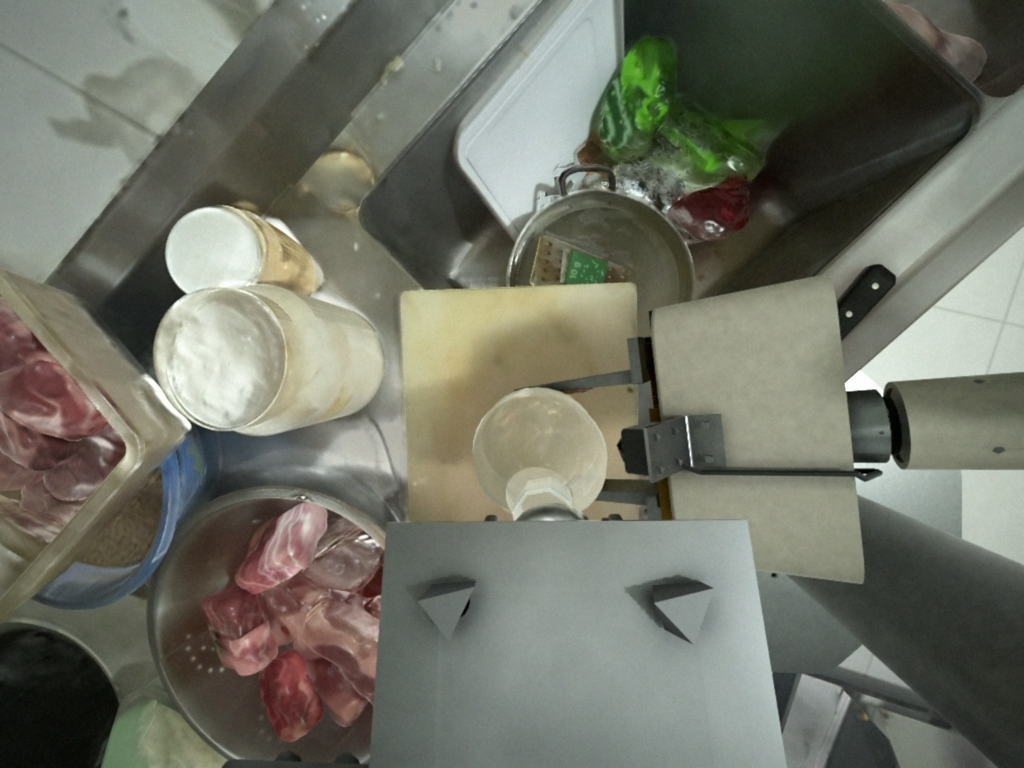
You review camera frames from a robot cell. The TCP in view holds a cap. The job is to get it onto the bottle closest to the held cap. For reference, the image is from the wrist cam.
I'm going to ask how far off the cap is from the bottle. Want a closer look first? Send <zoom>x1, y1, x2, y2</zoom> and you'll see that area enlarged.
<zoom>440, 440, 610, 610</zoom>
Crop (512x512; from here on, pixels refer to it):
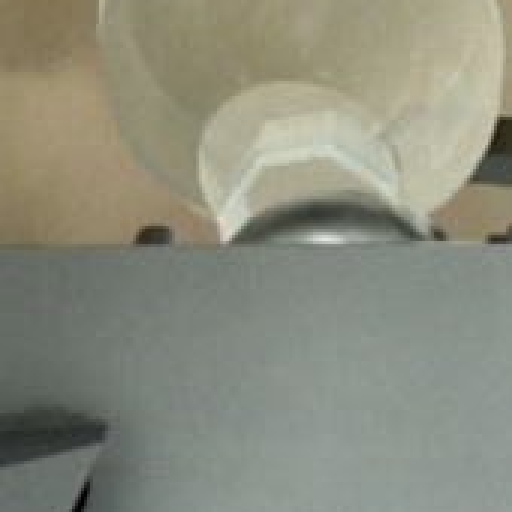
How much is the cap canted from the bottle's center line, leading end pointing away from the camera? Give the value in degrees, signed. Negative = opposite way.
-9
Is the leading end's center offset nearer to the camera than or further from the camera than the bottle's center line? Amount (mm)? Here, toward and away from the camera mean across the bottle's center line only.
Nearer, 0.5 mm
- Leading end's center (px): (341,316)
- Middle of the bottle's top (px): (312,237)
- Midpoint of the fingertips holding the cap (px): (342,346)
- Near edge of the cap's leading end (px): (351,188)
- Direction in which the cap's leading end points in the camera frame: [0.08, -0.20, 0.98]
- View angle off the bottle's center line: 20 deg
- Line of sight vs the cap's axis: 32 deg
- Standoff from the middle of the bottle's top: 24.2 mm
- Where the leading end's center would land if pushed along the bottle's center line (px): (344,236)
